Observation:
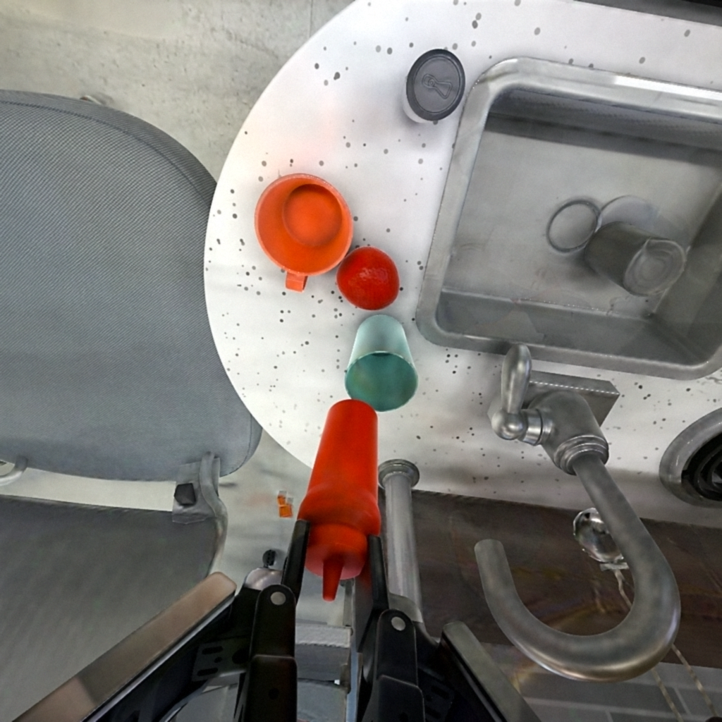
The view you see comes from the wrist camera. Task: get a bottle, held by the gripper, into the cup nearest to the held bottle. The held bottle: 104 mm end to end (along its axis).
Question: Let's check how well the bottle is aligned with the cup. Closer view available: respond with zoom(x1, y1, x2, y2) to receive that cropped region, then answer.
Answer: zoom(200, 290, 540, 630)
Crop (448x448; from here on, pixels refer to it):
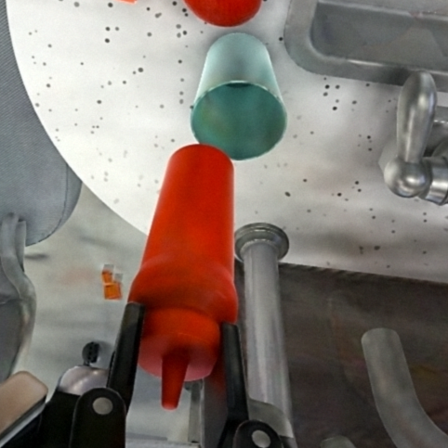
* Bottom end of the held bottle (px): [200, 168]
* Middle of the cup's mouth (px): [238, 122]
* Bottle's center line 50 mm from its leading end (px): [189, 255]
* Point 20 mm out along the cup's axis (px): [238, 147]
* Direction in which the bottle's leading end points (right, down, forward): [0.07, -0.53, 0.85]
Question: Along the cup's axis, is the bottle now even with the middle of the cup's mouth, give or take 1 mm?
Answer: No
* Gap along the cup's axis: 26 mm
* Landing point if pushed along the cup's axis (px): [203, 135]
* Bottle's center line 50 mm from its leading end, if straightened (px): [193, 254]
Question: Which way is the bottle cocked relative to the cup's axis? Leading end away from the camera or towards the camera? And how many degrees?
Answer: Towards, 1°
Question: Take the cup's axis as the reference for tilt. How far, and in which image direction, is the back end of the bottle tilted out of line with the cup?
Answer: 2° to the left
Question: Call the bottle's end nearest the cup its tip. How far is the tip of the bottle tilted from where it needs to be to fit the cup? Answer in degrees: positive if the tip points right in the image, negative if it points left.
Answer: +2°
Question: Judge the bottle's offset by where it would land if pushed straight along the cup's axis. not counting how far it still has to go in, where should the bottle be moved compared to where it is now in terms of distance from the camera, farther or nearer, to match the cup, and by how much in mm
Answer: nearer, 9 mm
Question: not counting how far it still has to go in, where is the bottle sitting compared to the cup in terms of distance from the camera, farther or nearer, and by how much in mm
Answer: farther, 9 mm
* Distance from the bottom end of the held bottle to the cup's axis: 19 mm
